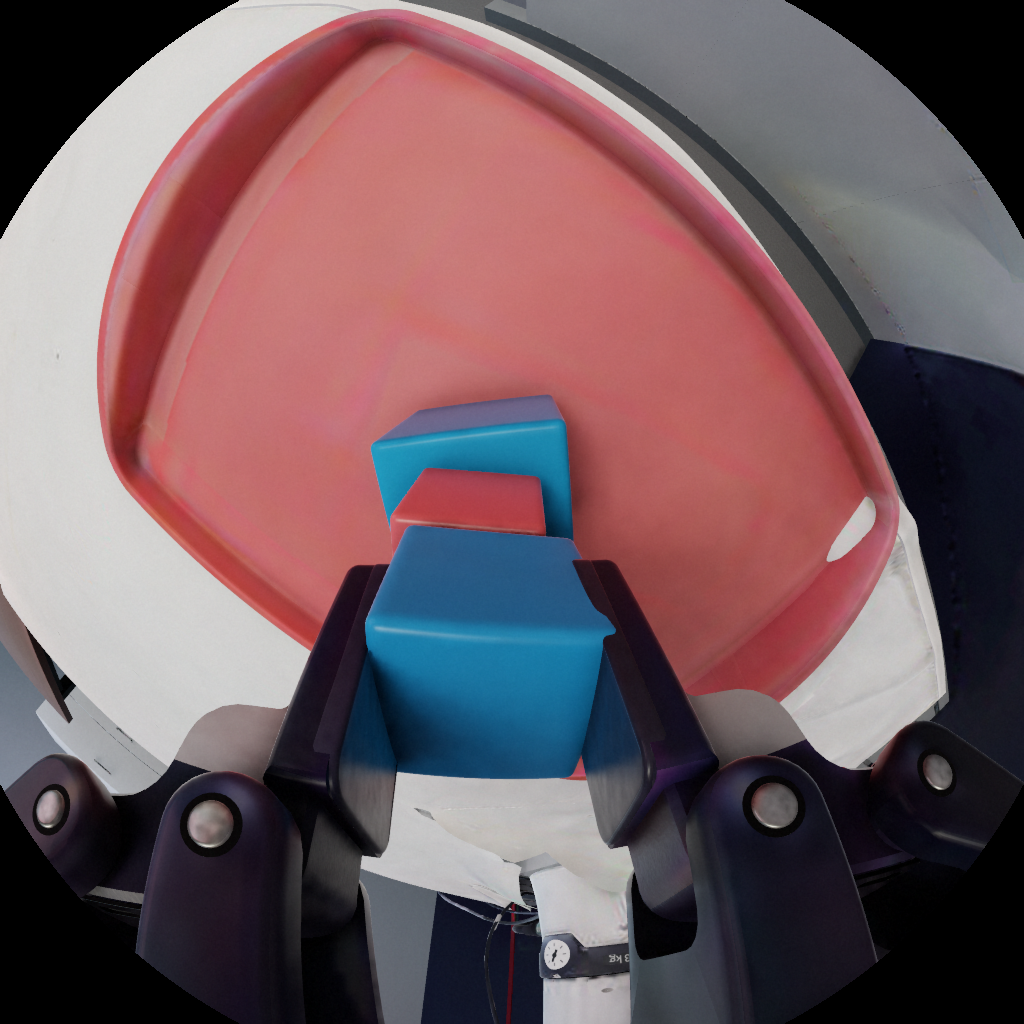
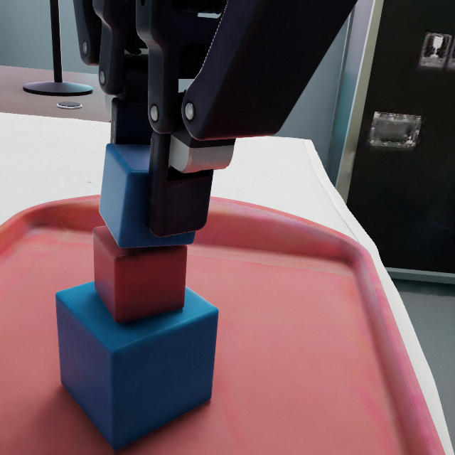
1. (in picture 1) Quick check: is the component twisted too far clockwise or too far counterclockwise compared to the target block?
clockwise

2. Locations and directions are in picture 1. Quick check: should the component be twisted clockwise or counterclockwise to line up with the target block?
counterclockwise

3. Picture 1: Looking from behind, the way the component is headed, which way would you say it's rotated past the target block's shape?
Clockwise.

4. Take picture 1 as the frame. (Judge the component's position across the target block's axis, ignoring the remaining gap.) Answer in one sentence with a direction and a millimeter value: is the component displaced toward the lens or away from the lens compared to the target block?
It is displaced 1 mm toward the lens.

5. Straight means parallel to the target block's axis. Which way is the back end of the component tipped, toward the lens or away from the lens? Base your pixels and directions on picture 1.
Toward the lens

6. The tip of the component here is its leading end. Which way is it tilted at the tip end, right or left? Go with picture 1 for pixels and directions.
left

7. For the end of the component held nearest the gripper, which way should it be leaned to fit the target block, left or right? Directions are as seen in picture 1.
left

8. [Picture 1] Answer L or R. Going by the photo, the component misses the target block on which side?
R

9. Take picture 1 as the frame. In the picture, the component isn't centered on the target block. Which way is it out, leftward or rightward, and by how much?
Rightward, 4 mm
